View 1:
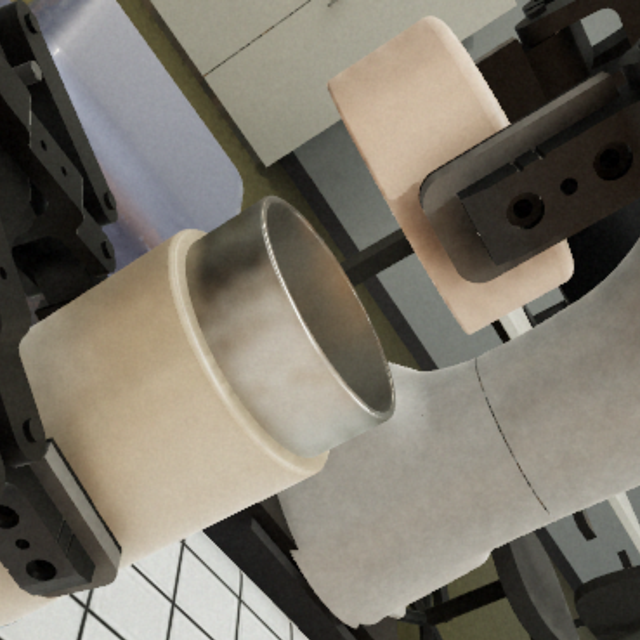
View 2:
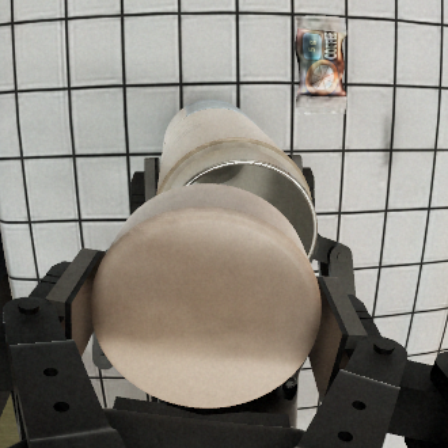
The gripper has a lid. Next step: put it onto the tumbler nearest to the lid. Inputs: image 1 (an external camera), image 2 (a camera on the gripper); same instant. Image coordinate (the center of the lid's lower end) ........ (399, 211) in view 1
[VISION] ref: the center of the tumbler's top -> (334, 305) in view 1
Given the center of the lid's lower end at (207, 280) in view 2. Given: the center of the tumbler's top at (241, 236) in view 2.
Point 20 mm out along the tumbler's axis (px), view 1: (412, 261)
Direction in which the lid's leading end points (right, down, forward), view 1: [-0.84, 0.47, 0.26]
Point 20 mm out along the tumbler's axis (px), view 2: (249, 260)
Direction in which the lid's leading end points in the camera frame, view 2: [0.03, -0.25, 0.97]
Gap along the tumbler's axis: 21 mm
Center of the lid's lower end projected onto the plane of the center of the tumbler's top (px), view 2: (204, 253)
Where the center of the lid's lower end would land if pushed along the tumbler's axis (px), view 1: (318, 258)
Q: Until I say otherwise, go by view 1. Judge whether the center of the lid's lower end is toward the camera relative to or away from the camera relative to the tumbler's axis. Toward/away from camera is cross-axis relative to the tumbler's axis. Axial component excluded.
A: Away
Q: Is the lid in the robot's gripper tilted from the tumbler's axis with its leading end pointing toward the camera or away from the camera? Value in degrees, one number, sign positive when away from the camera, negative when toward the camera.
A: -5
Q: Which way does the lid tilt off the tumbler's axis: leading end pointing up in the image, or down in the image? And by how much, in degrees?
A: Down, 1 deg
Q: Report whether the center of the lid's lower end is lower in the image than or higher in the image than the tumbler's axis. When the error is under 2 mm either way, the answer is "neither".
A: Higher
